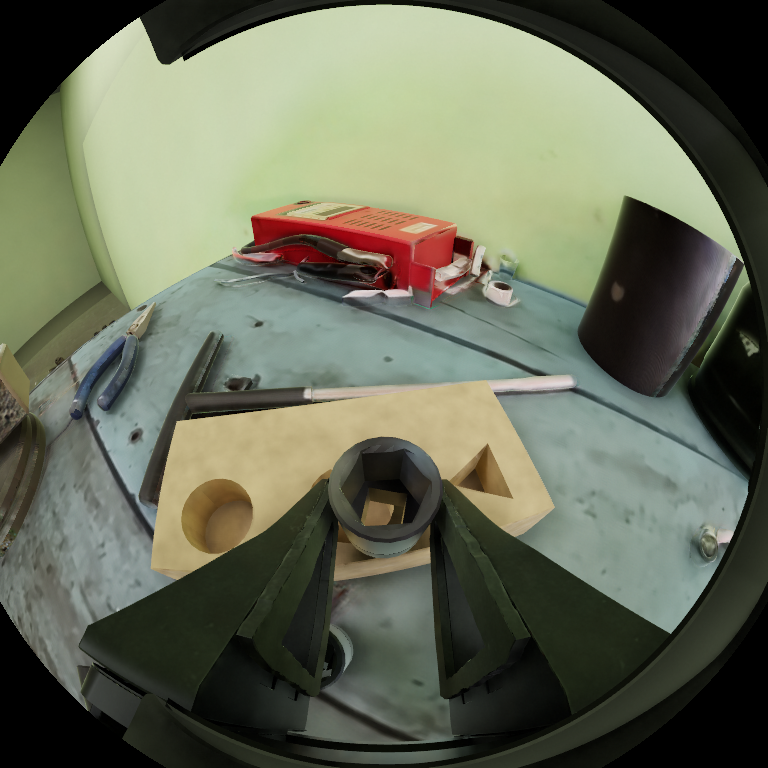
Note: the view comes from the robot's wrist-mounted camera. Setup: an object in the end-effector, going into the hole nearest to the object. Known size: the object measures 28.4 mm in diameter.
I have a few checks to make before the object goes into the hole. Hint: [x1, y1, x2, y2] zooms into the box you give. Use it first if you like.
[190, 430, 460, 700]
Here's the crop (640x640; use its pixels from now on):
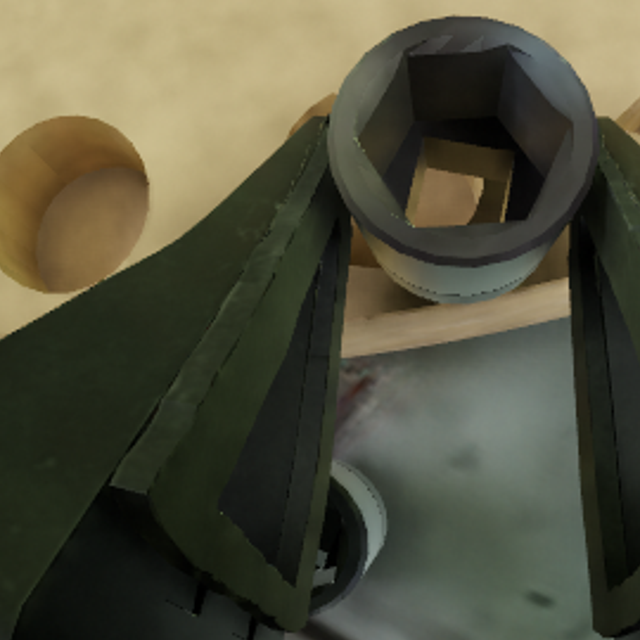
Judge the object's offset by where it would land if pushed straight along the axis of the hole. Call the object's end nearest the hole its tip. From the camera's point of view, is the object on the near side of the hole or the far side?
The near side.
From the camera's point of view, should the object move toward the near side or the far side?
Toward the far side.
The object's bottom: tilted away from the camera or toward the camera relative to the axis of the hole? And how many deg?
Away, 6 deg
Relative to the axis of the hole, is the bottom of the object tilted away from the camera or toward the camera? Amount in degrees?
Away, 6 deg
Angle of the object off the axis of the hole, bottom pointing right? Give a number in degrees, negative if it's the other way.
1
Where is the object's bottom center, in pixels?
(459, 213)
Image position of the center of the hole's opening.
(379, 170)
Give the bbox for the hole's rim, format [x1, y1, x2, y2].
[277, 81, 483, 268]
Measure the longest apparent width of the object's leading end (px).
189 px
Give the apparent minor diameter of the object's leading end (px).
177 px
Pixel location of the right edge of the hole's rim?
(483, 162)
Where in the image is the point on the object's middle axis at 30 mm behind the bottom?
(462, 154)
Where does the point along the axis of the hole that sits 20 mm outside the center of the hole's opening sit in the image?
(369, 114)
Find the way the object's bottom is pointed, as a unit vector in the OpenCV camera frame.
[-0.01, 0.63, 0.78]
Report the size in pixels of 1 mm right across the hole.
6.2
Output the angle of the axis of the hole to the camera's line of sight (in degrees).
23 deg
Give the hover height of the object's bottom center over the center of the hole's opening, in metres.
0.0043 m
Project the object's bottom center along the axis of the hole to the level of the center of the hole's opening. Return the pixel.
(458, 222)
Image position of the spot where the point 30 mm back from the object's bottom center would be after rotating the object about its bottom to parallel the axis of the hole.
(464, 128)
